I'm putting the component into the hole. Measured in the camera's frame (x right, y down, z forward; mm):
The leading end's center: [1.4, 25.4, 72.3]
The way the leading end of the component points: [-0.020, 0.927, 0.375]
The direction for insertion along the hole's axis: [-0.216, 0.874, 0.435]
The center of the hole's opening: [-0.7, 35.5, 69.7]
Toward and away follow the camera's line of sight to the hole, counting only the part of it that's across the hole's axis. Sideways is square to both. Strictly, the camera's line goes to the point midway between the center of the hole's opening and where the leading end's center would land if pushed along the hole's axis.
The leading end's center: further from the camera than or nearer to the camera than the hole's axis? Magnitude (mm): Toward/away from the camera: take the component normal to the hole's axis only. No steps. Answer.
Further, 6.7 mm
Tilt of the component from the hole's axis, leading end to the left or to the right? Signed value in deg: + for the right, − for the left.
12
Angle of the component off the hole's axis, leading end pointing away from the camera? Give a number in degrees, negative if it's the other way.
-2
